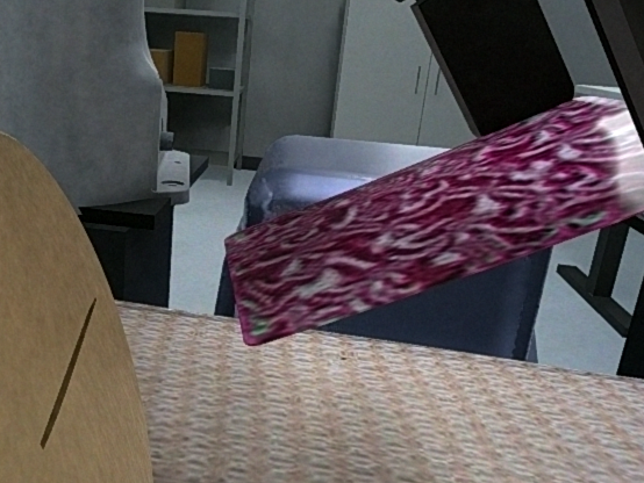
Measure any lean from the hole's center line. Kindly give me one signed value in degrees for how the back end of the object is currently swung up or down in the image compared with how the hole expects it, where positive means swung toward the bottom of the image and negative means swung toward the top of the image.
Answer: -3°
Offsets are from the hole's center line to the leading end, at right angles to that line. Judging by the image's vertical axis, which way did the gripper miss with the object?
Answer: Up
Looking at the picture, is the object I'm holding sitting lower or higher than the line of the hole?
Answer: higher
